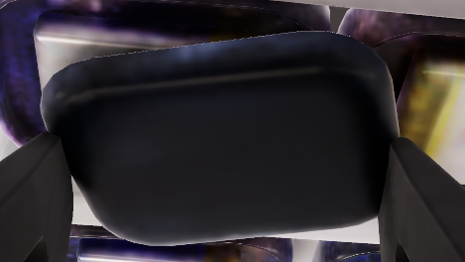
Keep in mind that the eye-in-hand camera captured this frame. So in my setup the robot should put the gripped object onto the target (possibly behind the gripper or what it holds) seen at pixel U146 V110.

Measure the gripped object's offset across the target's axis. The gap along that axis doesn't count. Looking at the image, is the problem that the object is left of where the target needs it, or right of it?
It's right of it.
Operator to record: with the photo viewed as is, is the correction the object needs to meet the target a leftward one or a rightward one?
Leftward
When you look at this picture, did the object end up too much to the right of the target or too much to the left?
right
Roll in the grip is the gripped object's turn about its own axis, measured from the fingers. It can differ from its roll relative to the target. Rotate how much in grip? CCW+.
-13°
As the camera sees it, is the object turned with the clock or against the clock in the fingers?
against
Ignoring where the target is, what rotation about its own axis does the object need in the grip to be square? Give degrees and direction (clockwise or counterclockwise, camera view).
13° clockwise
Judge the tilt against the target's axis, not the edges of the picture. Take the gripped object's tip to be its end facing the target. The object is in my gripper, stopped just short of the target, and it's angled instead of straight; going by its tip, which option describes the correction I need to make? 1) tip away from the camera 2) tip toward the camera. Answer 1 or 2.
2
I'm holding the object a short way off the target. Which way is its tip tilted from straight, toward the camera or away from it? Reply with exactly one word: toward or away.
away
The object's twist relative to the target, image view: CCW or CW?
CCW
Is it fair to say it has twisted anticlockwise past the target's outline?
Yes
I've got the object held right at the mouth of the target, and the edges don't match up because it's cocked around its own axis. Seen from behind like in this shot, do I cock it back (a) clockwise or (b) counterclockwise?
a
